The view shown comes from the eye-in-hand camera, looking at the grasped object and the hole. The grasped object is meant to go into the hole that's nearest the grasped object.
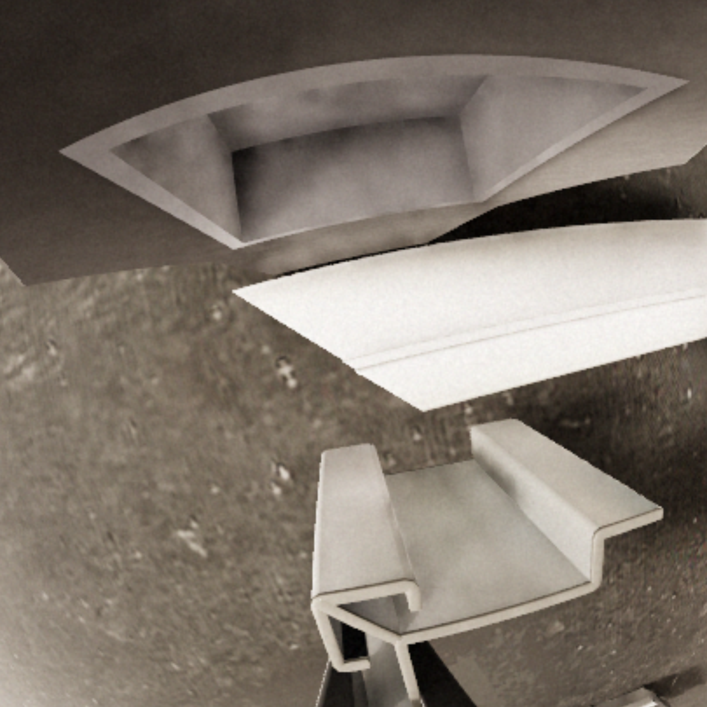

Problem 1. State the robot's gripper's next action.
Swing the grasped object's back end 5° right, pivoting on its leading end. Shift the grasped object 3 mm left and 7 mm closer to the camera. Then push it straight in.

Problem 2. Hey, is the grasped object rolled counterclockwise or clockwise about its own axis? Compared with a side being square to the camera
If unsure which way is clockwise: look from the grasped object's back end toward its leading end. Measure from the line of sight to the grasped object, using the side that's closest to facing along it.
clockwise
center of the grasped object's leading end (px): (449, 476)
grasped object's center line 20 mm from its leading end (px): (460, 568)
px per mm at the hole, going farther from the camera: 1.8
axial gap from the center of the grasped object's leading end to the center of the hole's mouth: 51 mm
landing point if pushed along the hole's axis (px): (391, 183)
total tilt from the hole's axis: 5°
